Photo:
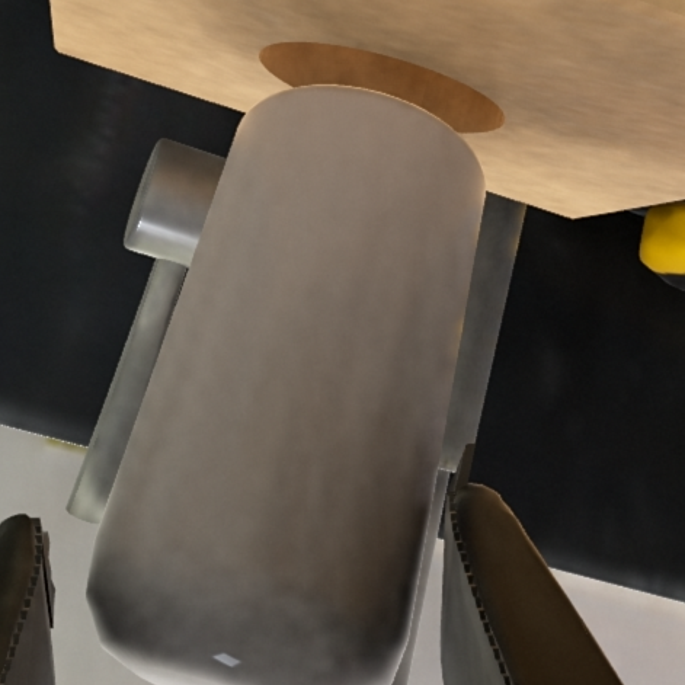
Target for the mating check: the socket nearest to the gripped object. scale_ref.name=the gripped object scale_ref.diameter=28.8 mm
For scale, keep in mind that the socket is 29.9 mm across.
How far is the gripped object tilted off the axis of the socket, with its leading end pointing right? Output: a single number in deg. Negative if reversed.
0

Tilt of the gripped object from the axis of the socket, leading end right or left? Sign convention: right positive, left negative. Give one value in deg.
0

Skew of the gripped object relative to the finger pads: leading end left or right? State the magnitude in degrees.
Right, 16°

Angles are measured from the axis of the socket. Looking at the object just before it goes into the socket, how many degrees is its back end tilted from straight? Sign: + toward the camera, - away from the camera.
+20°

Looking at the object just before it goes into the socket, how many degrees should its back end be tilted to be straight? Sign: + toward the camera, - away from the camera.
-20°

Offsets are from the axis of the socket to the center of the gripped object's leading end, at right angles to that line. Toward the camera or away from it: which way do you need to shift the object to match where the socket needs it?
Away
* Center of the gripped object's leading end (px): [362, 154]
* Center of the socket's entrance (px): [380, 90]
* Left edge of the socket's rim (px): [258, 57]
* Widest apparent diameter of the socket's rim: 255 px
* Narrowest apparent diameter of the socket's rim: 63 px
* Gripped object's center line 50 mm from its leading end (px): [236, 636]
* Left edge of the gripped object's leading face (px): [242, 121]
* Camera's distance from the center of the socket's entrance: 13.1 cm
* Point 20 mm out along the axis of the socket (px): [335, 256]
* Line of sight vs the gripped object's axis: 59°
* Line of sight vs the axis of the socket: 76°
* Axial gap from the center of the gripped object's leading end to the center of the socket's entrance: 8 mm
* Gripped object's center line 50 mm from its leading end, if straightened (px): [234, 629]
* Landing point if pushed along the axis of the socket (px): [380, 85]
